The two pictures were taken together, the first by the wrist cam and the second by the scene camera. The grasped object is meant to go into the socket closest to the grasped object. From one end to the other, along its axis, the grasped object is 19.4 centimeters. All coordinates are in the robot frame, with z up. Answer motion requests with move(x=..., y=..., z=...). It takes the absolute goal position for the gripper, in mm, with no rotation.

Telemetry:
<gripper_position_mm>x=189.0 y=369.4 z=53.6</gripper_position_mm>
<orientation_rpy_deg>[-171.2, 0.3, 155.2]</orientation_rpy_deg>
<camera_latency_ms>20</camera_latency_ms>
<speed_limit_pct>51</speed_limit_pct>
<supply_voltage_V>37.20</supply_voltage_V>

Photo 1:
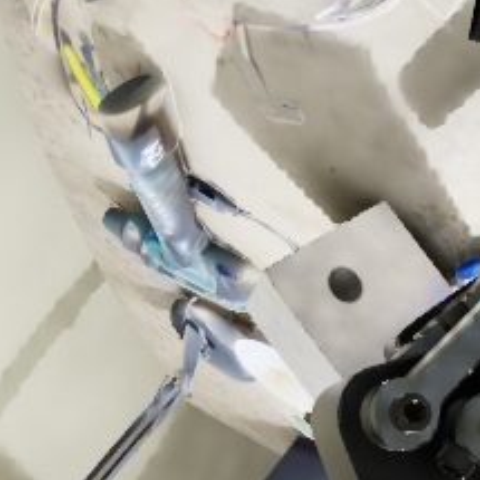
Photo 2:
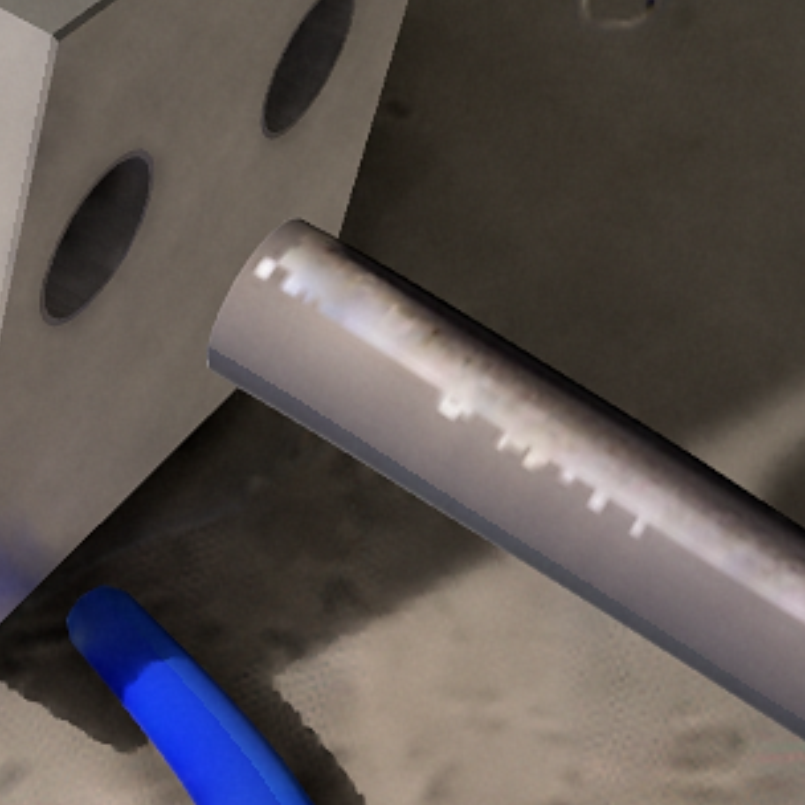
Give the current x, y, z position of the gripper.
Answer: x=189.0 y=369.4 z=53.6
